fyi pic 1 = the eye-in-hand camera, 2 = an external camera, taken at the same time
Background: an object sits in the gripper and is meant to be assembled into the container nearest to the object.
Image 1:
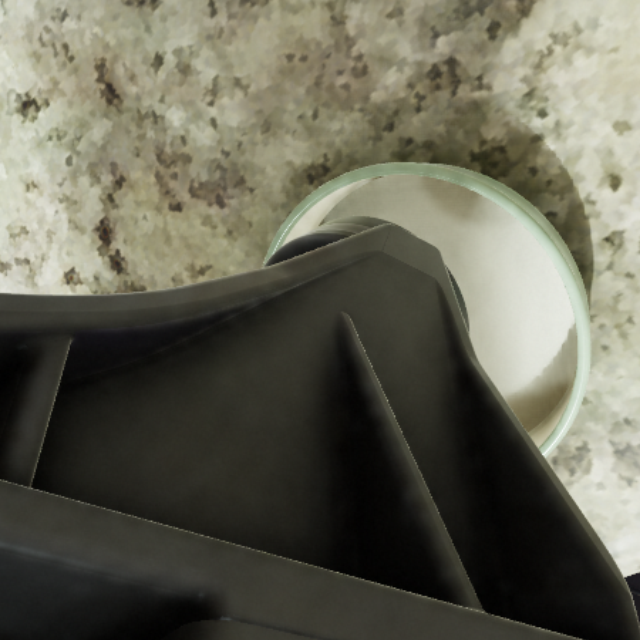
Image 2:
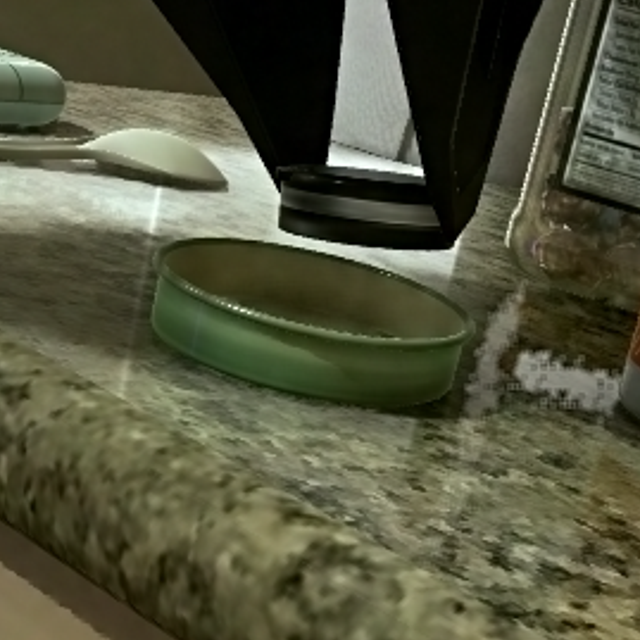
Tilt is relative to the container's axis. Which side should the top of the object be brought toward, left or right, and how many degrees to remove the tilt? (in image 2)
Right, 7°
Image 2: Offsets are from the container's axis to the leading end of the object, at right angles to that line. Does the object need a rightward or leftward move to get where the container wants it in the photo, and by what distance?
Leftward, 8.2 mm
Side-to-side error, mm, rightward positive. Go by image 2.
8.2 mm
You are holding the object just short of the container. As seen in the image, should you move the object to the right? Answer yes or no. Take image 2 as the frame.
No
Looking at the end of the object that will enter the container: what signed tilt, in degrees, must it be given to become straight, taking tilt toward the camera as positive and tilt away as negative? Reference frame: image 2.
-5°
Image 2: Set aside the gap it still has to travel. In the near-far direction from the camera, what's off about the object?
It's too far from the camera.
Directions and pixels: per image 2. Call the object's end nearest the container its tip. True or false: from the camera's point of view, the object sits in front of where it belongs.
False
